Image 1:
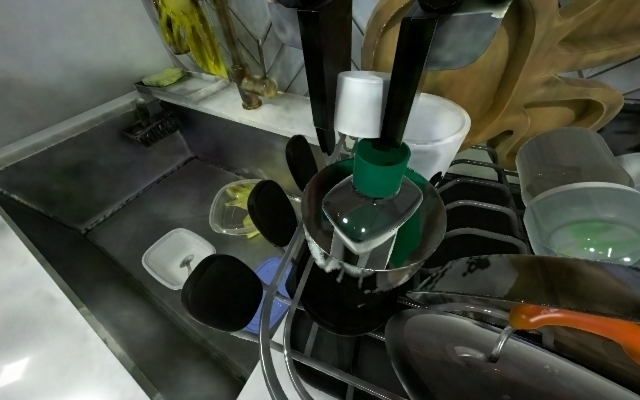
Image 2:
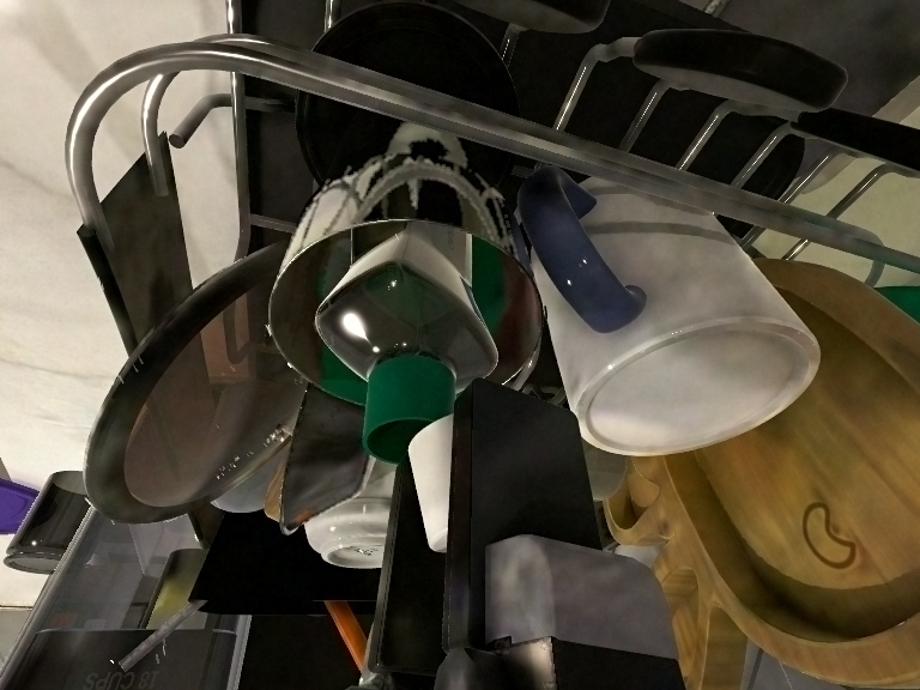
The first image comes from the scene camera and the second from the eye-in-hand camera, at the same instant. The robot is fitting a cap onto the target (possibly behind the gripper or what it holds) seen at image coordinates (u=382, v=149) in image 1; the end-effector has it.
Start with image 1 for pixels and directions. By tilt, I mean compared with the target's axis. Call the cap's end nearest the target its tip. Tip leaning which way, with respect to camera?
Toward the camera.
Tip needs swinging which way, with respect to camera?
Away from the camera.
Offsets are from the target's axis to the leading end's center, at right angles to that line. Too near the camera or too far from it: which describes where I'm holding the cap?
Too far from it.
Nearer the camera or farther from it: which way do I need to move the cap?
Nearer the camera.
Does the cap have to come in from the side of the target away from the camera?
Yes
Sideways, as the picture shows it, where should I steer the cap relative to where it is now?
Further right
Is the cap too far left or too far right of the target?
left
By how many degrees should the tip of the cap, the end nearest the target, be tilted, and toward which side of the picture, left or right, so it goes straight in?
2° to the right
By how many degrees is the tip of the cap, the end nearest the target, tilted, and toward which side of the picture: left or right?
2° to the left
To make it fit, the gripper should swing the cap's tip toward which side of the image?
Right
